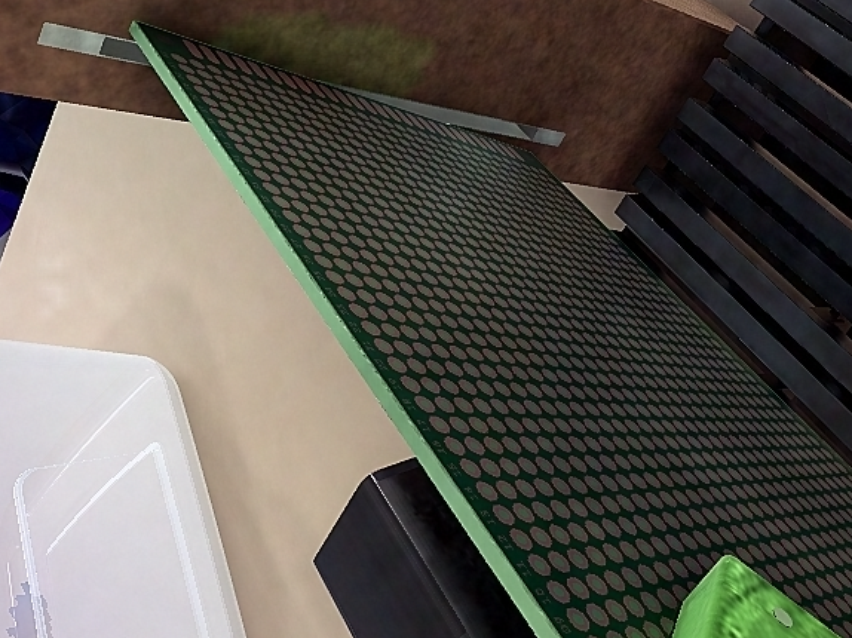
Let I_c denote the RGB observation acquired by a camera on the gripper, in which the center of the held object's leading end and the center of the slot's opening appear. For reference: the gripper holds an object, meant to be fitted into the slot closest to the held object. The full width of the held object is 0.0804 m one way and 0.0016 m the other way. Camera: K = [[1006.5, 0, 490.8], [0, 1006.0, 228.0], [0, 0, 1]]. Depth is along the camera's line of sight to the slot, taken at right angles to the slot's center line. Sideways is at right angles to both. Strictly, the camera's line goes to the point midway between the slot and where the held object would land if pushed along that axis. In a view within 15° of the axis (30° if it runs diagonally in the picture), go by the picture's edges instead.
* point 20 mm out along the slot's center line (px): [421, 172]
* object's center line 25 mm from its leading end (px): [449, 194]
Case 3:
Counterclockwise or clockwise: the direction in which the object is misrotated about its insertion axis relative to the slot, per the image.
clockwise
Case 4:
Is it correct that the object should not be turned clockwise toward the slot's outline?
Yes
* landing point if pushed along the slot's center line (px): [366, 101]
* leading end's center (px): [366, 101]
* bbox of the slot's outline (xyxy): [98, 36, 538, 140]
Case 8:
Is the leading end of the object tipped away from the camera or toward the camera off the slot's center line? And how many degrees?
0°
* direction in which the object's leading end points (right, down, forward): [-0.54, -0.60, 0.59]
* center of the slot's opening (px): [358, 98]
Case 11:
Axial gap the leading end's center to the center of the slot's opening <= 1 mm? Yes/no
yes
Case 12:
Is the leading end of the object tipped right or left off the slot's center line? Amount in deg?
1° left
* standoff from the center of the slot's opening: 0.2 mm
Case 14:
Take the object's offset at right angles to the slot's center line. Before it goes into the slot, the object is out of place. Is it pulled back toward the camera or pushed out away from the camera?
Pushed out
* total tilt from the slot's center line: 1°
